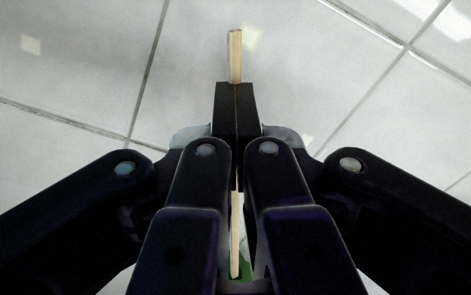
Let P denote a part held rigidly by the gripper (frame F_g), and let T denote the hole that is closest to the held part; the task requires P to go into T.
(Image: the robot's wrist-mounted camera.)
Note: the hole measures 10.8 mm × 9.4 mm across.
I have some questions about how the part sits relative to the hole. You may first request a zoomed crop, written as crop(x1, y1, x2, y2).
crop(190, 195, 290, 295)
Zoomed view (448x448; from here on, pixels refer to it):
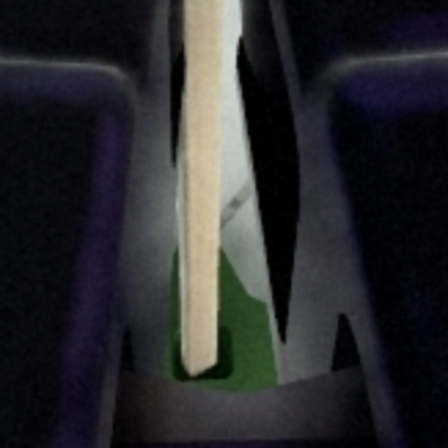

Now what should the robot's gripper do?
Turn the part 26° clockwise, as seen from its rear end. Move the part 0.0030 m further from the camera. Then slide it straight in.

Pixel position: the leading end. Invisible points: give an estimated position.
x=199, y=359

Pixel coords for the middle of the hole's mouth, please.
x=202, y=353

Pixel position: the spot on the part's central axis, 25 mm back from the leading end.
x=198, y=288

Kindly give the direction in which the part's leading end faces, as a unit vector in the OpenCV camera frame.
[0.00, 0.75, 0.66]

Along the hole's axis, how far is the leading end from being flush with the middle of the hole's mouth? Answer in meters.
0.0039 m

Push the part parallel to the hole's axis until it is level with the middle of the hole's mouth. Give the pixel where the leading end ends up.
x=199, y=370

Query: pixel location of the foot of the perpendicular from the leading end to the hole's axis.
x=202, y=342

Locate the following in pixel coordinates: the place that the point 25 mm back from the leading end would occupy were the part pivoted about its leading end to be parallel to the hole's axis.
x=198, y=283
